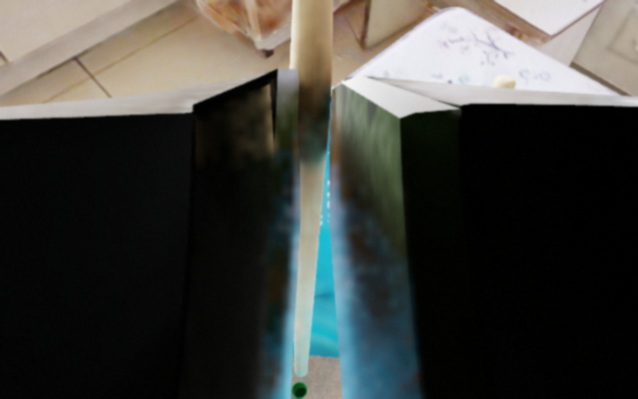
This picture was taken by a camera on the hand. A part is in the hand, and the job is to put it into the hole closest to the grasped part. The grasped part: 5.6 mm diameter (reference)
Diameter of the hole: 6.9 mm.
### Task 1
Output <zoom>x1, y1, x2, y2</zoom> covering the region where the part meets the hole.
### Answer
<zoom>260, 299, 360, 399</zoom>
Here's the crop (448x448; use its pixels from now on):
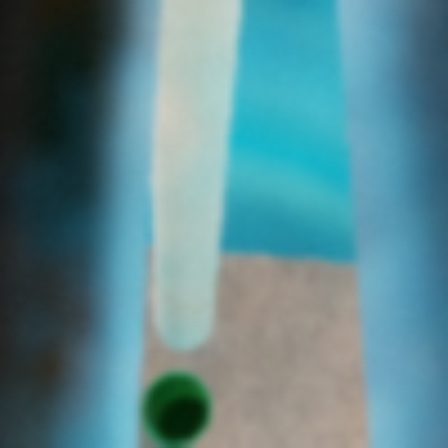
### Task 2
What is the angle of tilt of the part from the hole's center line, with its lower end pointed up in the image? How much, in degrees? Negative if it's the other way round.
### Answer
-1
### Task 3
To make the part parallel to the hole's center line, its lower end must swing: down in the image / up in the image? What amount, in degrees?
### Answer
up, 1 deg
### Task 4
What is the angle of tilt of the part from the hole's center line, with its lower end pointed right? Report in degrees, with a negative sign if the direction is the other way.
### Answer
-4
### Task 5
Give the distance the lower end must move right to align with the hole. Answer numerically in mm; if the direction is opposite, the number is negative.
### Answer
-2.7
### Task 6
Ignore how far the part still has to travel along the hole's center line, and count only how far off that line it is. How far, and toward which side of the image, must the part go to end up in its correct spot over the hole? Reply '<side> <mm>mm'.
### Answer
left 2.7mm
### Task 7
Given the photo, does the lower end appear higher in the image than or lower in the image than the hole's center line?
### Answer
higher
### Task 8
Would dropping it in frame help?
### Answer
Yes
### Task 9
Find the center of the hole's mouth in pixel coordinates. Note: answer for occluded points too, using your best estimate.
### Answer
[176, 408]
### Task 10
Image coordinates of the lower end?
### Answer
[183, 322]
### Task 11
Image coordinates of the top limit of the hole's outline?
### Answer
[177, 374]
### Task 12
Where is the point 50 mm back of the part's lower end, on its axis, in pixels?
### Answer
[188, 190]
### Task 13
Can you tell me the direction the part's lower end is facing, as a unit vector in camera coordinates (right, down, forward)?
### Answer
[-0.04, 0.52, 0.85]
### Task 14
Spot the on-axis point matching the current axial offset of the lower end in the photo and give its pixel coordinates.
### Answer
[155, 363]
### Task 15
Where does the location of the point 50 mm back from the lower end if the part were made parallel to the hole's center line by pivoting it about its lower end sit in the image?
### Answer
[140, 202]
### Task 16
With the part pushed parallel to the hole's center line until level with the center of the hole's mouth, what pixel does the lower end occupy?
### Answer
[201, 372]
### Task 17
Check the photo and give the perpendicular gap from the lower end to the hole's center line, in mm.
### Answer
4.6 mm
